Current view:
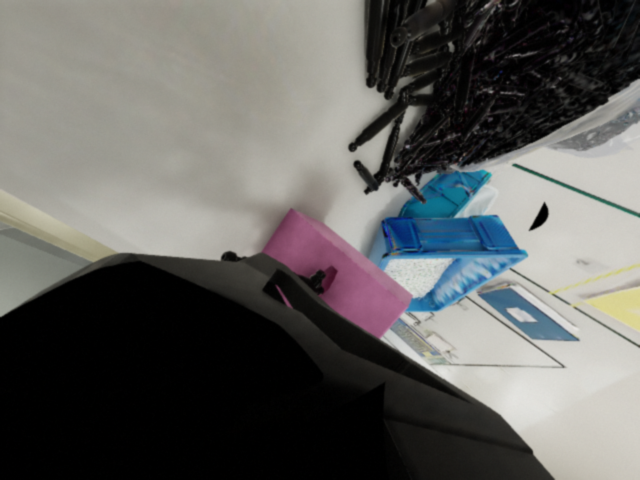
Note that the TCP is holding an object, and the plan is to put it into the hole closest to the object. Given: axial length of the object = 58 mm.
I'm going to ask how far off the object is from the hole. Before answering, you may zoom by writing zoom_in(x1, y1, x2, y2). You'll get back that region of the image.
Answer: zoom_in(190, 190, 360, 360)
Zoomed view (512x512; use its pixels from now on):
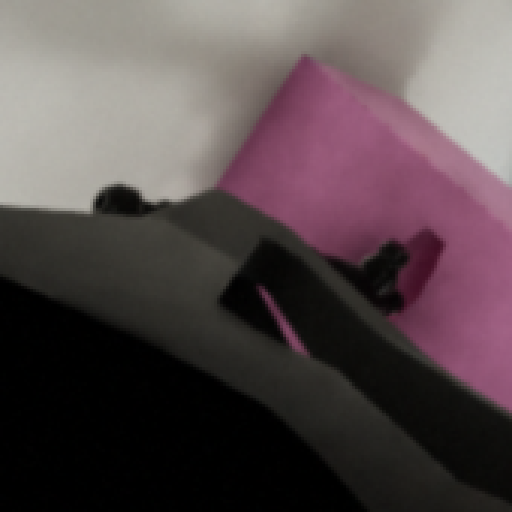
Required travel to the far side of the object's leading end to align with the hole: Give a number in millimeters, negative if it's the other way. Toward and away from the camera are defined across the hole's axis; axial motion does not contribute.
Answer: -1
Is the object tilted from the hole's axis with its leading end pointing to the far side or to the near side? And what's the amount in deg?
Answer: Near side, 11°
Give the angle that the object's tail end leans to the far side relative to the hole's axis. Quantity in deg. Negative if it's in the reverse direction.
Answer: 11
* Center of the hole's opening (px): x=401, y=279
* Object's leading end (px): x=394, y=303
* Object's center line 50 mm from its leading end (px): x=158, y=221
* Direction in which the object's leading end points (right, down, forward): [0.62, 0.38, 0.68]
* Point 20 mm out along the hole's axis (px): x=347, y=287
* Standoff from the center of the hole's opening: 2 mm
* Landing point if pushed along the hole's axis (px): x=399, y=302
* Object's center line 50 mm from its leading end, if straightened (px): x=202, y=344
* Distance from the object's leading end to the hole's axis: 4 mm
